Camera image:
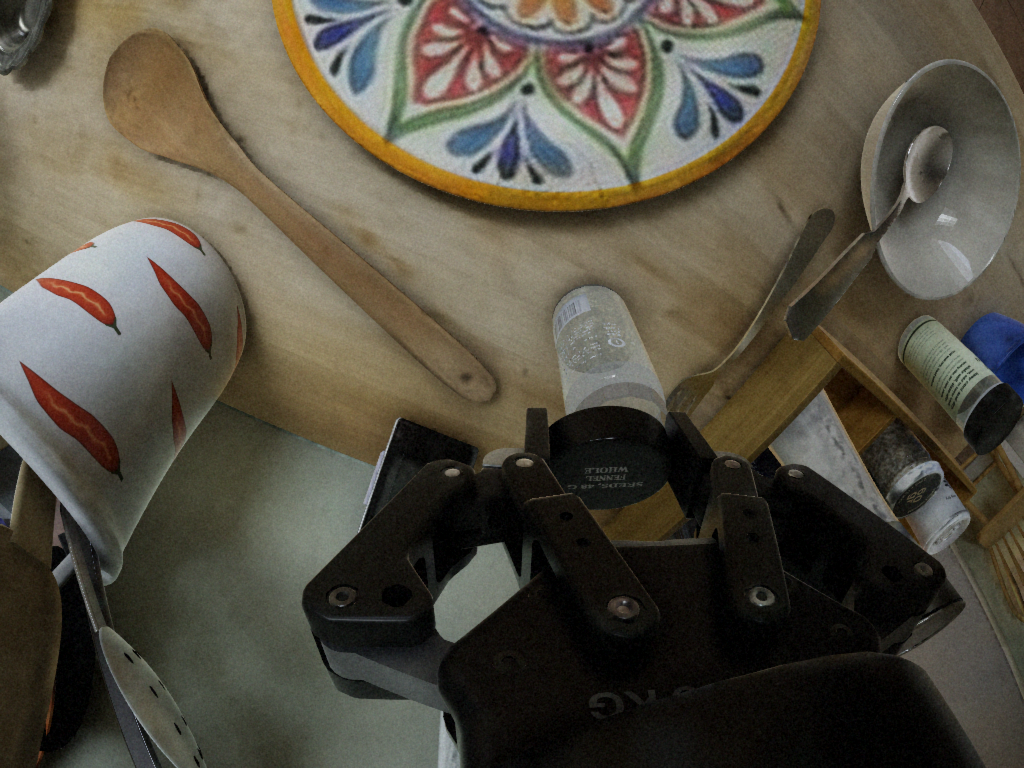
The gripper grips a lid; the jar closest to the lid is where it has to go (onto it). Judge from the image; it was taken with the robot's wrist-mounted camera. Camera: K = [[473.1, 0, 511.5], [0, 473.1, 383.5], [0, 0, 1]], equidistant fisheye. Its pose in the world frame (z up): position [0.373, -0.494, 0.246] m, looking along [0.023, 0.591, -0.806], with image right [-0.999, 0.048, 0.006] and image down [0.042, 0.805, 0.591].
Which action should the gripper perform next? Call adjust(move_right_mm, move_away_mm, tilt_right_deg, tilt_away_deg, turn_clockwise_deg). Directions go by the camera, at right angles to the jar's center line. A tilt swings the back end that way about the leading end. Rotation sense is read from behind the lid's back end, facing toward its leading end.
adjust(8.8, 15.7, 6, -9, 0)
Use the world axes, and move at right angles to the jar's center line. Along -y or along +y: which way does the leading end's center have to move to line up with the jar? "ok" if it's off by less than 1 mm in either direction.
+y
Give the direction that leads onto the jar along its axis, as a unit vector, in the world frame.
[0.00, 0.00, -1.00]
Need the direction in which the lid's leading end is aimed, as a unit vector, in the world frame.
[-0.06, -0.18, -0.98]
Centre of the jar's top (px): x=622, y=433
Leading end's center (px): x=603, y=447
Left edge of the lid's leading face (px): x=540, y=457
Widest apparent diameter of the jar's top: 97 px
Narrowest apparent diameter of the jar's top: 70 px
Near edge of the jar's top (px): x=614, y=396
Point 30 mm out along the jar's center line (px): x=636, y=487
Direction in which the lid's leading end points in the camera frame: [0.05, -0.73, 0.68]
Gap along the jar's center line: 21.0 mm
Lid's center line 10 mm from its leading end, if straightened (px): x=607, y=467
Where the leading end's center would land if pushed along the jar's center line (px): x=595, y=410
